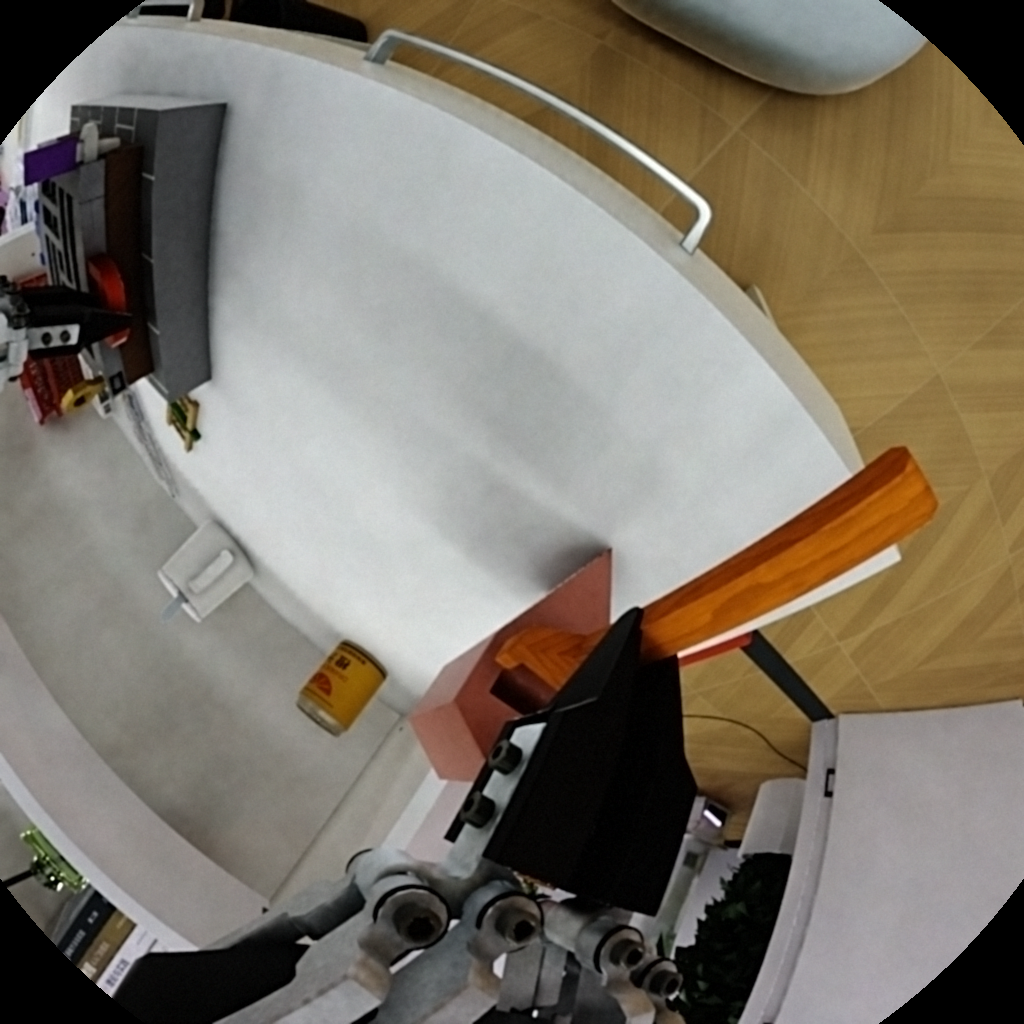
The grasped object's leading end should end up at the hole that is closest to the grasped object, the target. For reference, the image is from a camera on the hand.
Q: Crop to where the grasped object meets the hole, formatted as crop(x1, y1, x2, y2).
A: crop(360, 370, 850, 860)
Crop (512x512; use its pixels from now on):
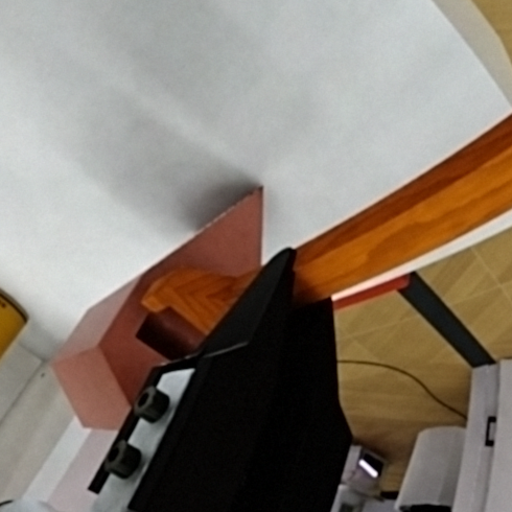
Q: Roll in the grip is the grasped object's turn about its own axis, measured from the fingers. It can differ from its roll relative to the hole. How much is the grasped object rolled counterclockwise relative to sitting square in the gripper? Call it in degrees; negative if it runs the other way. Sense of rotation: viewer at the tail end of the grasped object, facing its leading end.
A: -5
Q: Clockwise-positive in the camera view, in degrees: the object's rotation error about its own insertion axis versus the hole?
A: 4°
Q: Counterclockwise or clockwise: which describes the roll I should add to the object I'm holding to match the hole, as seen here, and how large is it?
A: Counterclockwise, 4°.
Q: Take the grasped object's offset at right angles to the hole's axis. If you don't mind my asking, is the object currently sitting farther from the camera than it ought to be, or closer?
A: closer
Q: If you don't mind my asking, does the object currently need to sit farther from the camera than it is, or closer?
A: farther
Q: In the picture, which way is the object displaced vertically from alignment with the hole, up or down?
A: Up
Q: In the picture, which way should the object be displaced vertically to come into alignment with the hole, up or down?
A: Down
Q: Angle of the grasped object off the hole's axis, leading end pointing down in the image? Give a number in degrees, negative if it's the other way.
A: 0
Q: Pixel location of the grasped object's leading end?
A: (186, 324)
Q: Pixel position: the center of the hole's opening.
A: (185, 352)
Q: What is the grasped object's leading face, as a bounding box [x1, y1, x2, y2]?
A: [139, 281, 230, 365]
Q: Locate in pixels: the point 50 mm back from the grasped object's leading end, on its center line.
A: (305, 275)
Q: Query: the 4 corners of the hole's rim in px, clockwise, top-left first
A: (150, 310), (231, 366), (219, 392), (134, 336)
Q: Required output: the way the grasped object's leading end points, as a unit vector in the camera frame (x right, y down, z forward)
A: [-0.45, 0.50, 0.74]
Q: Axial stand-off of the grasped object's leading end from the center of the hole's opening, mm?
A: 7.5 mm
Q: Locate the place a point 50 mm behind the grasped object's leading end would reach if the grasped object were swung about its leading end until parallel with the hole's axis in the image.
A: (306, 272)
